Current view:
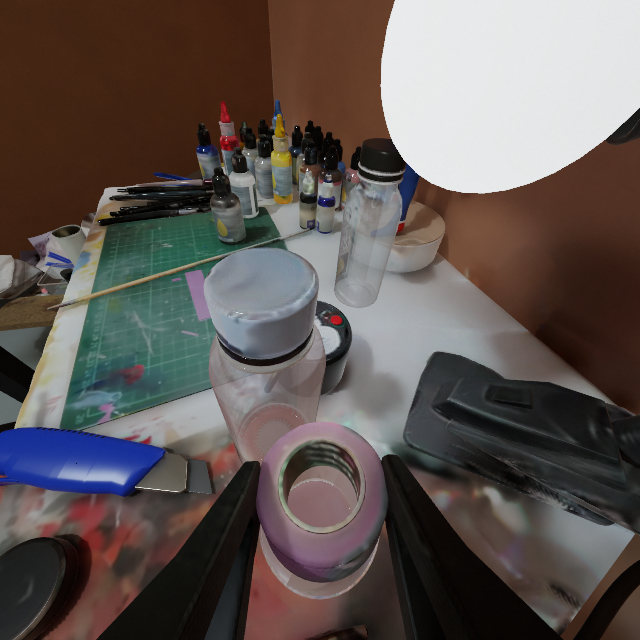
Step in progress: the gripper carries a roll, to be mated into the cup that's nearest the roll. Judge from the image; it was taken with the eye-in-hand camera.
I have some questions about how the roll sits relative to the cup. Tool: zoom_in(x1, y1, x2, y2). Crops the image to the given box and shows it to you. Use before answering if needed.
zoom_in(170, 330, 480, 640)
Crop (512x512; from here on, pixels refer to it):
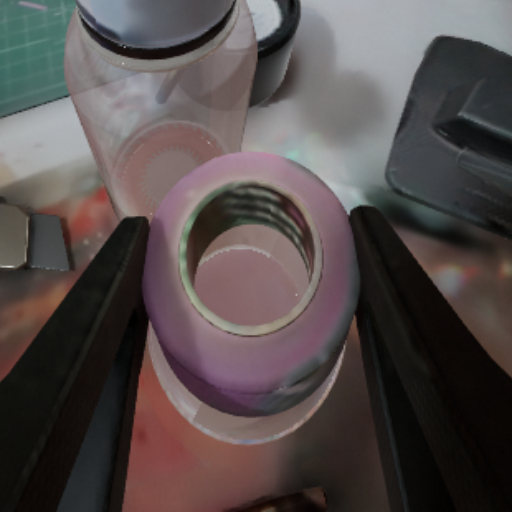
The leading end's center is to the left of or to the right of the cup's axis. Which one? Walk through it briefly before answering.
Leading end at (251, 283), cup at (247, 300)
Gap along the axis ≈ 32.6 mm
Pushed straight in, it lands at (244, 303)
Its miss has a component of 3.4 px left
Scale that way ≈ 3.64 px/mm
Offset = 3.4 / 3.64 = 0.9 mm
Answer: left
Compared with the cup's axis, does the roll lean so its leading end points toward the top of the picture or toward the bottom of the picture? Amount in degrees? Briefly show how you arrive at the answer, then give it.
Leading end at (251, 283)
10 mm back along its center line: (251, 263)
If it were straight, that would be at (254, 275)
The difference has a component of 11.9 px toward the top of the picture
At about 5.78 px/mm, that's 11.9 / 5.78 = 2.1 mm
Its rear end leans asin(2.1 / 10) = 12° that way, so its leading end points toward the bottom of the picture
Answer: 12° down
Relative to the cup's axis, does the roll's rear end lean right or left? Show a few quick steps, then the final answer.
Leading end at (251, 283)
10 mm back along its center line: (251, 263)
If it were straight, that would be at (254, 275)
The difference has a component of 3.4 px left
At about 4.9 px/mm, that's 3.4 / 4.9 = 0.7 mm
Its rear end leans asin(0.7 / 10) = 4° that way, so its leading end points right
Answer: left
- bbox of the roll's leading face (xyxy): [153, 189, 350, 417]
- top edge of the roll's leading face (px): (251, 189)
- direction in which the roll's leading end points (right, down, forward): [0.02, 0.81, 0.59]
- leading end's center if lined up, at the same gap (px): (255, 280)
